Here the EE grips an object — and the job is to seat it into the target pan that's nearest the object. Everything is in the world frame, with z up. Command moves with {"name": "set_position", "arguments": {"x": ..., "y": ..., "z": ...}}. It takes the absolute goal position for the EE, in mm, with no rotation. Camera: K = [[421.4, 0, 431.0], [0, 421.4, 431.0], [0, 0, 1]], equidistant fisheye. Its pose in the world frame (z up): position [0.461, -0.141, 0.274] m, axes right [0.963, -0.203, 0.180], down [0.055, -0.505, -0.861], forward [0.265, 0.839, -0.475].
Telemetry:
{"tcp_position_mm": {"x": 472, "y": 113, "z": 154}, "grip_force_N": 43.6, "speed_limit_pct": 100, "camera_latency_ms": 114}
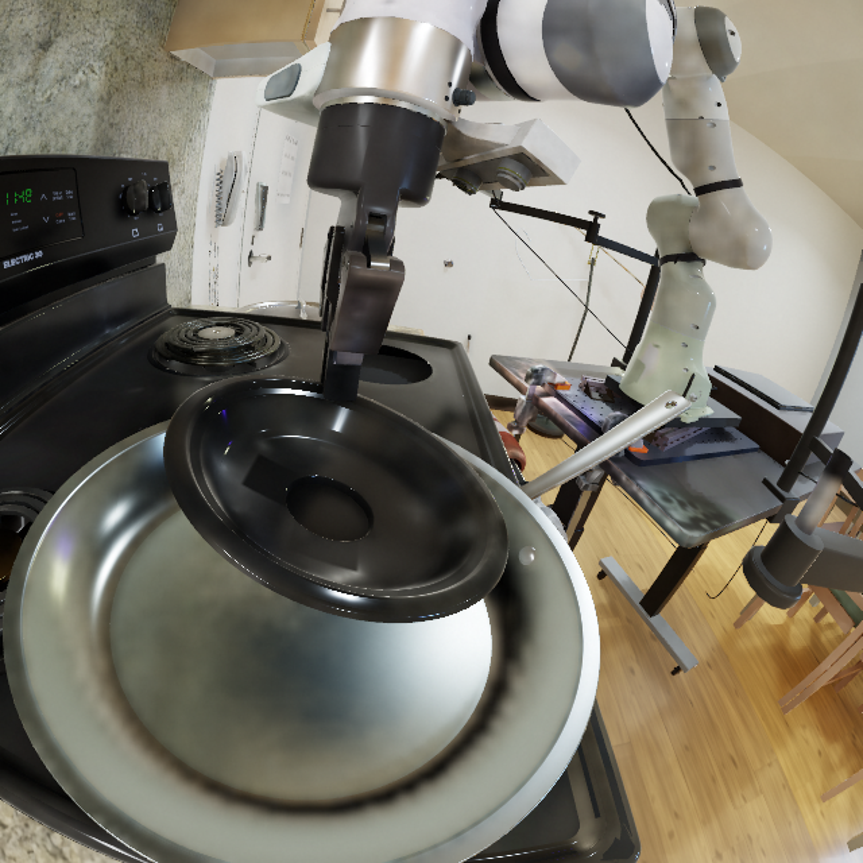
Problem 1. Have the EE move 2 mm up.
{"name": "set_position", "arguments": {"x": 472, "y": 113, "z": 156}}

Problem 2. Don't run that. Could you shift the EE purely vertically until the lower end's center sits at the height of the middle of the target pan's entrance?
{"name": "set_position", "arguments": {"x": 472, "y": 113, "z": 145}}

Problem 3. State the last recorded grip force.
43.6 N
